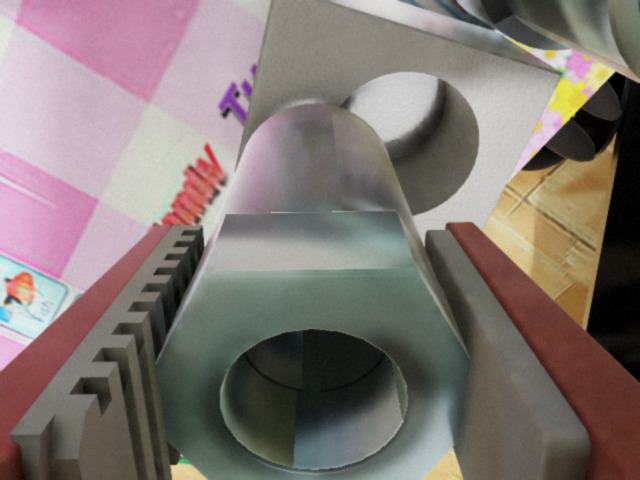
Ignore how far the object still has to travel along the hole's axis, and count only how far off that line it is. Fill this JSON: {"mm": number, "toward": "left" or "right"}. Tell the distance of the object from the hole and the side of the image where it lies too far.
{"mm": 19.5, "toward": "left"}

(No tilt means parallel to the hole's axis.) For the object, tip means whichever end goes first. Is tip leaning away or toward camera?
away
